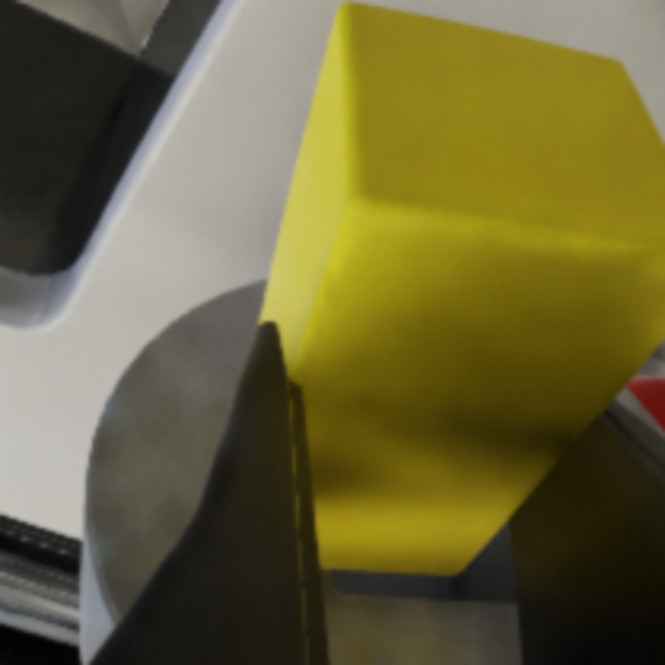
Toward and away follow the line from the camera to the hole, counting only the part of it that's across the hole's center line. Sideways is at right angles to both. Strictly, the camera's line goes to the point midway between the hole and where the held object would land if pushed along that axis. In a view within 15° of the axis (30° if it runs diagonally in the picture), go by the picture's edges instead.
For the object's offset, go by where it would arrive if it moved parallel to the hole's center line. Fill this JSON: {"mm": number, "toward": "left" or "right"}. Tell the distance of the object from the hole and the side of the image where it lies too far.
{"mm": 13.1, "toward": "left"}
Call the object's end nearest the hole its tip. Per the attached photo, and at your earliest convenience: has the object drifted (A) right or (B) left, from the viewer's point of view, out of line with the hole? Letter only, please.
B
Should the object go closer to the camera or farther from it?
Farther
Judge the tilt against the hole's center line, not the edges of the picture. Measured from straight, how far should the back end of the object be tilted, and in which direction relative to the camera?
8°, away from the camera
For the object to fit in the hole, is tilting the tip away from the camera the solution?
No
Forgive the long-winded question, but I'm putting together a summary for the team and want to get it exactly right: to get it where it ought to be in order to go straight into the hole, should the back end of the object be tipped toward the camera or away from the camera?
Away
